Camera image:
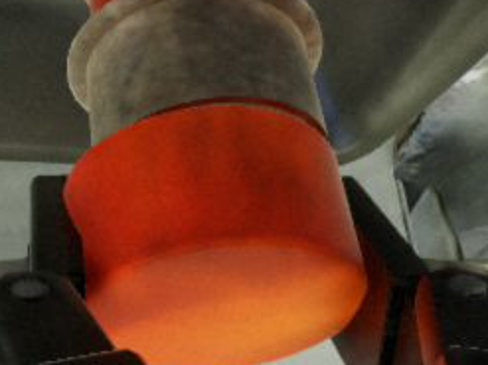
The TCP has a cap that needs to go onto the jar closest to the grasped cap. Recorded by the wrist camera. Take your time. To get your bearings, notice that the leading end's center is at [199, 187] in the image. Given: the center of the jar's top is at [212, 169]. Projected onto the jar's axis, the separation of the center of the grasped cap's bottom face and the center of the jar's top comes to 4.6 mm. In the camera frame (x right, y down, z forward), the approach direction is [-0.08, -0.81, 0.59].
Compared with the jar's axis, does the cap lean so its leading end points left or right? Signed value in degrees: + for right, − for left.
1

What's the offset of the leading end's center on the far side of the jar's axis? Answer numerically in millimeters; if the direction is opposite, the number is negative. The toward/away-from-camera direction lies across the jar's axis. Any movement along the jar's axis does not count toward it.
-2

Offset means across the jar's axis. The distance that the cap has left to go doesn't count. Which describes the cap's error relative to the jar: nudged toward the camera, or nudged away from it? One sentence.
It's nudged toward the camera.

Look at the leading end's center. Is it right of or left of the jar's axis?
left

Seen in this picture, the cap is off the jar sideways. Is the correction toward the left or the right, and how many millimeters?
Toward the right, 3 mm

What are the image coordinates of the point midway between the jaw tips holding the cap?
[188, 225]

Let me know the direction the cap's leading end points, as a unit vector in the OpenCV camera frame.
[-0.07, -0.80, 0.59]

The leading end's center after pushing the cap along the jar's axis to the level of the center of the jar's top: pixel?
[195, 163]
